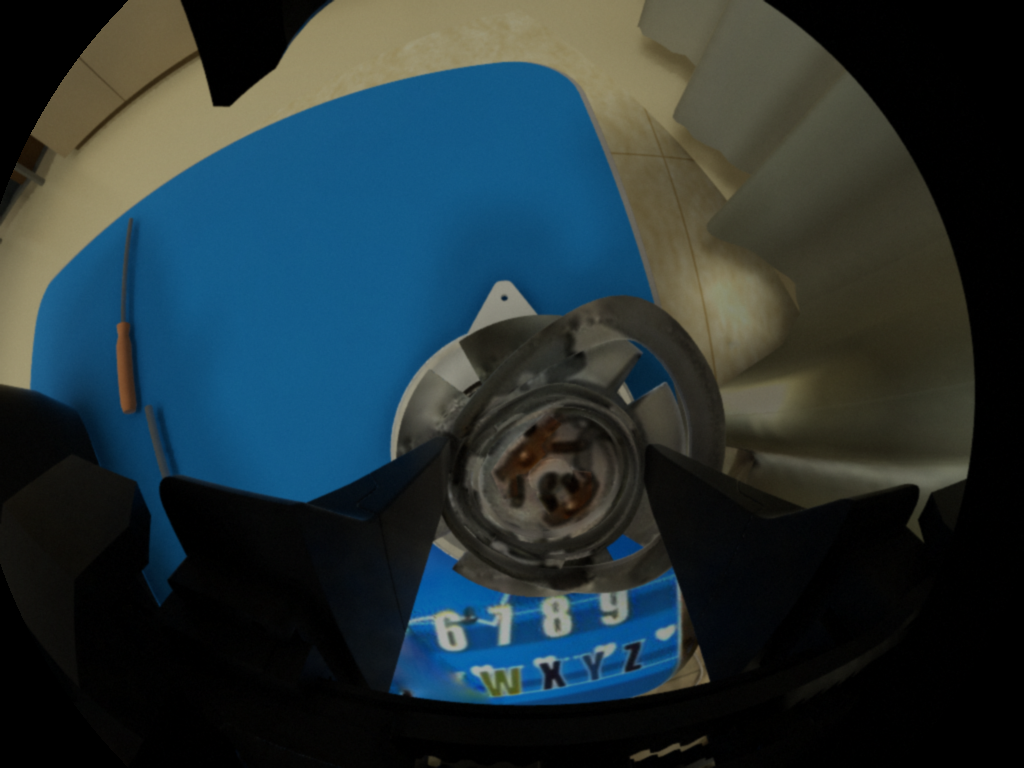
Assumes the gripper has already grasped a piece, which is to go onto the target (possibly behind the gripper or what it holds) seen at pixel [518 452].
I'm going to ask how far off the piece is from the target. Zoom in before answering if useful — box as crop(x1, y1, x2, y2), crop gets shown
crop(220, 220, 660, 660)
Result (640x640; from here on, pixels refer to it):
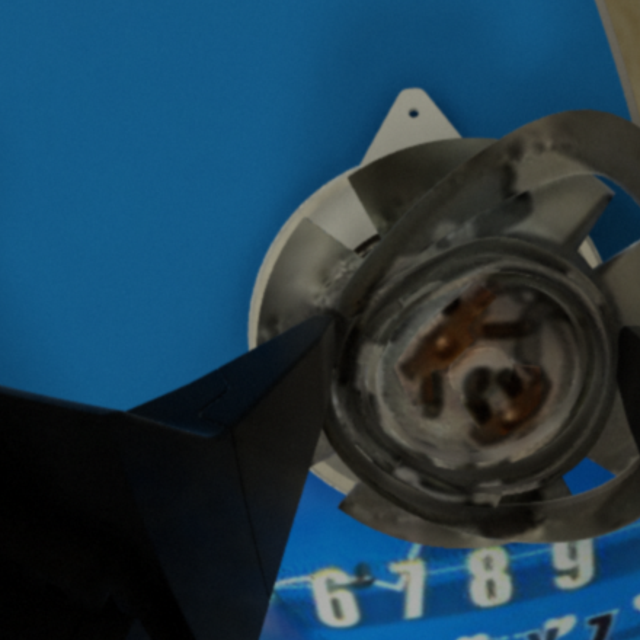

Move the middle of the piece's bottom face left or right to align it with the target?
left

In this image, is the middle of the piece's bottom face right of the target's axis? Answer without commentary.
yes

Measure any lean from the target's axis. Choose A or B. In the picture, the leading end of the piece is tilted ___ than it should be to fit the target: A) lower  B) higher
B

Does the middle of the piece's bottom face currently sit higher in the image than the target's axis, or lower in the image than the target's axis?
lower

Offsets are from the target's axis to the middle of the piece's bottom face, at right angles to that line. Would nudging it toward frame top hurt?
No

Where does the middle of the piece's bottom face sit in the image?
(473, 359)

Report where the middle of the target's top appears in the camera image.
(433, 337)

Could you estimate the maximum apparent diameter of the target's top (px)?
370 px

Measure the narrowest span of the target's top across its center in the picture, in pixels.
364 px

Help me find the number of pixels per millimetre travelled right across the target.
3.6

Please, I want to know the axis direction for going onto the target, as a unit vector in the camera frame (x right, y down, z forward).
[0.00, 0.11, 0.99]

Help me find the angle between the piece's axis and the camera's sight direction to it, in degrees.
15°

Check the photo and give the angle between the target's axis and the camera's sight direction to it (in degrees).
4°

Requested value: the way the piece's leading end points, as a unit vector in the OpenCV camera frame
[-0.01, -0.02, 1.00]

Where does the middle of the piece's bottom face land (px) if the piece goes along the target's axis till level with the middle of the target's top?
(464, 348)
